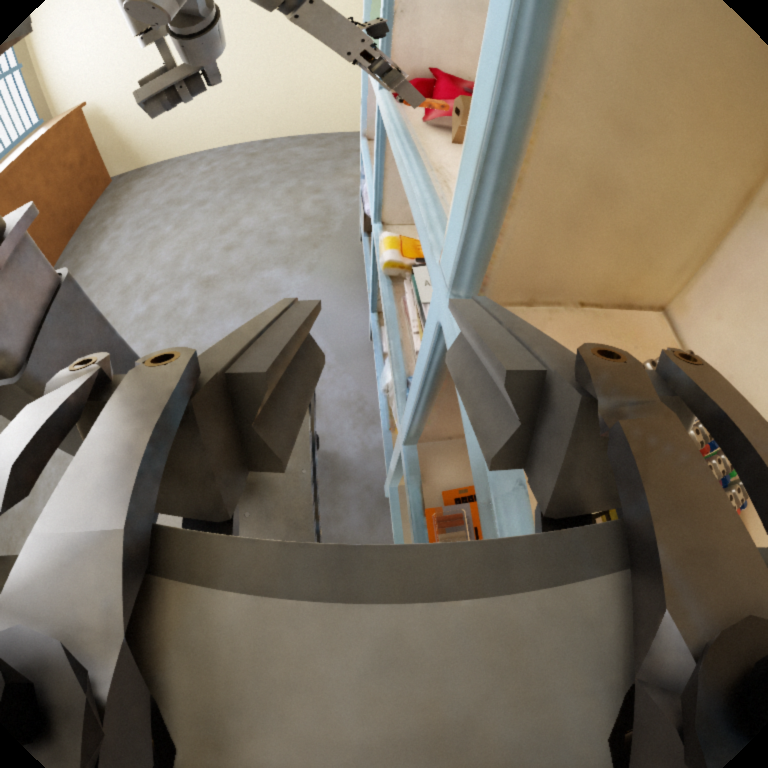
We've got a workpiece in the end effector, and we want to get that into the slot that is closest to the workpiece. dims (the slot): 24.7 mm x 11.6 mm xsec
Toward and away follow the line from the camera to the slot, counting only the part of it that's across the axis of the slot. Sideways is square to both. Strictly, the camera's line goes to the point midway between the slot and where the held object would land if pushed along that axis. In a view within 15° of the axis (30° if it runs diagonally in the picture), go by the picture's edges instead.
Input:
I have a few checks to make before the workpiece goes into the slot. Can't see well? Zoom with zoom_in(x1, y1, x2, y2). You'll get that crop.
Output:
zoom_in(370, 60, 480, 170)
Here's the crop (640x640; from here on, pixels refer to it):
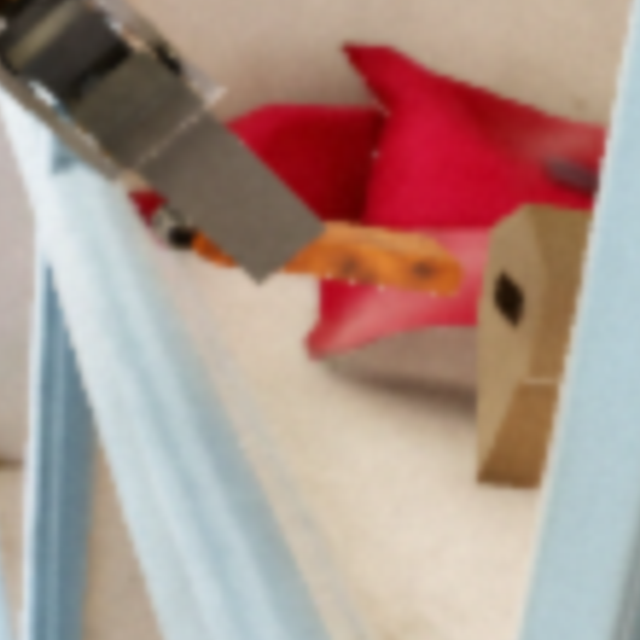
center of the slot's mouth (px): [508, 299]
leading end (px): [442, 266]
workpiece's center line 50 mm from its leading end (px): [267, 241]
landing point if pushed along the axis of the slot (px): [500, 272]

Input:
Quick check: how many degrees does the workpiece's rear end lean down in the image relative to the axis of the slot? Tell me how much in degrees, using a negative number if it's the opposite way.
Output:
-4

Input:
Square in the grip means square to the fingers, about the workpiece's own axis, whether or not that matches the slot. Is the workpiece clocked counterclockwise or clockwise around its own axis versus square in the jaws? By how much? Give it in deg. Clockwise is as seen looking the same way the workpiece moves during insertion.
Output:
Unclear from this view: probably between 10 deg clockwise and 22 deg counterclockwise. I'd look again from closer, or from another side.

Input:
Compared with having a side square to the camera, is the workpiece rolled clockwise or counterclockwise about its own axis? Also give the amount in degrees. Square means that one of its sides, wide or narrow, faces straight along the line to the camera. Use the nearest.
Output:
Can't tell exactly from this view: probably between 46 deg clockwise and 13 deg clockwise. I'd look again from closer, or from another side.

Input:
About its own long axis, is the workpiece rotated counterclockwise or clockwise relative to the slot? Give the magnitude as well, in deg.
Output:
Unclear from this view: somewhere between 33 deg clockwise and 0 deg. A closer look or another angle would help.

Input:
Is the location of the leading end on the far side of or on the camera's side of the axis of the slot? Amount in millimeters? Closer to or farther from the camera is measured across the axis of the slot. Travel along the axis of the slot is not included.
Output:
Can't tell exactly from this view: probably between 5 mm to the camera's side and 16 mm to the far side. A closer look or another angle would help.

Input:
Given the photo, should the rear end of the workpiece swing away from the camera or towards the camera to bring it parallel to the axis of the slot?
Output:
away

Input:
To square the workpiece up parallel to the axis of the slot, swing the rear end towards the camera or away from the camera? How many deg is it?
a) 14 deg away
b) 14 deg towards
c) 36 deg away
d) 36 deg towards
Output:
a
